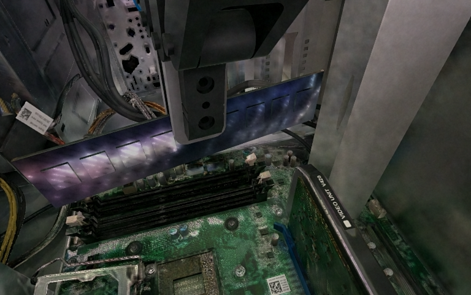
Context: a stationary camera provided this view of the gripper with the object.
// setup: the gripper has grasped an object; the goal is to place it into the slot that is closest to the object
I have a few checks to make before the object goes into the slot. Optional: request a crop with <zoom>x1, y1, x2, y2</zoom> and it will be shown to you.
<zoom>80, 0, 370, 290</zoom>
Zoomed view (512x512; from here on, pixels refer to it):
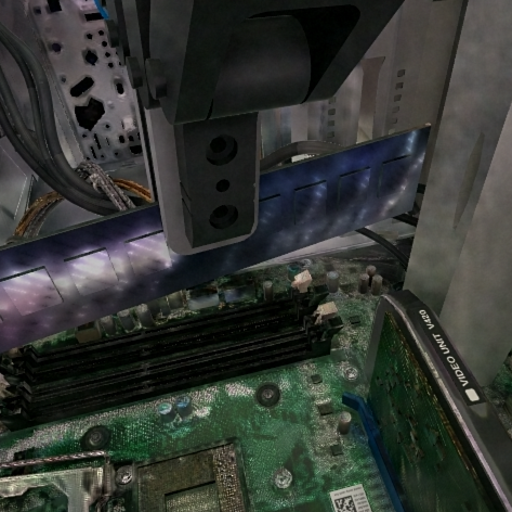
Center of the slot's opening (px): [467, 185]
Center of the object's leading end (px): [419, 169]
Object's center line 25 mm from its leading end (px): [347, 193]
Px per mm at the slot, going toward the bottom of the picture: 3.7
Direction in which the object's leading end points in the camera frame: [0.91, -0.32, 0.27]
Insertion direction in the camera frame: [0.97, -0.20, 0.14]
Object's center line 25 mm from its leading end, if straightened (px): [340, 184]
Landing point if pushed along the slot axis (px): [435, 167]
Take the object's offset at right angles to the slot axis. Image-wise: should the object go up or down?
Down
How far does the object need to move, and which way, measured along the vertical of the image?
6.7 mm toward the bottom
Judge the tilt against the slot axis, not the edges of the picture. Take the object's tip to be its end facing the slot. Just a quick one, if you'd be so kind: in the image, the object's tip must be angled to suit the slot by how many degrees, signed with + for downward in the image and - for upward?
+6°
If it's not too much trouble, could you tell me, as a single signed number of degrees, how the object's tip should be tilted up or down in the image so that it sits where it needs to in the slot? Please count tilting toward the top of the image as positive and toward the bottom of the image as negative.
-6°
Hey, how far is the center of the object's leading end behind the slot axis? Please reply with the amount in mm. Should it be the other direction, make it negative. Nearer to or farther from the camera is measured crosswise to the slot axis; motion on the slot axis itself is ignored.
15.4
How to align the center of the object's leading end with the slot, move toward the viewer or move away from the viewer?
Toward
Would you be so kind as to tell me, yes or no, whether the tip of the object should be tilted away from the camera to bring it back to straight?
No
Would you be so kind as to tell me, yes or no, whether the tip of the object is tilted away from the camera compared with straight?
Yes
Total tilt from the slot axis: 11°
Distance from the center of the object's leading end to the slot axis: 16.8 mm
